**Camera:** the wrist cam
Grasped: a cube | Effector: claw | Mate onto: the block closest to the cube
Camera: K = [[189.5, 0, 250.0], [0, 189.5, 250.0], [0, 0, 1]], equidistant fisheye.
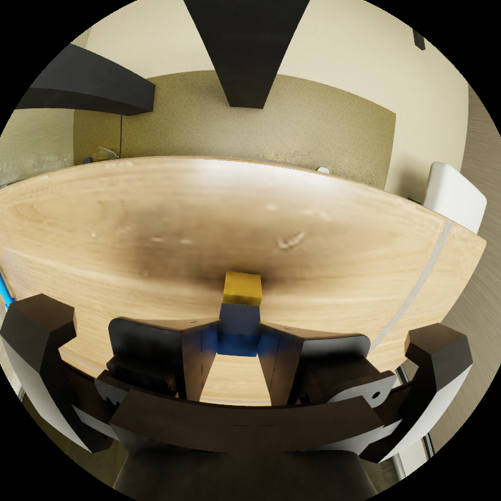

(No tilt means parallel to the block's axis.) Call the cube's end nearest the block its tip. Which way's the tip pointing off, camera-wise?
Away from the camera.
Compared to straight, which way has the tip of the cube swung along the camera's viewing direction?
Away from the camera
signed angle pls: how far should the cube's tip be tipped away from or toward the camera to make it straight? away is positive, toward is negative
-4.0°
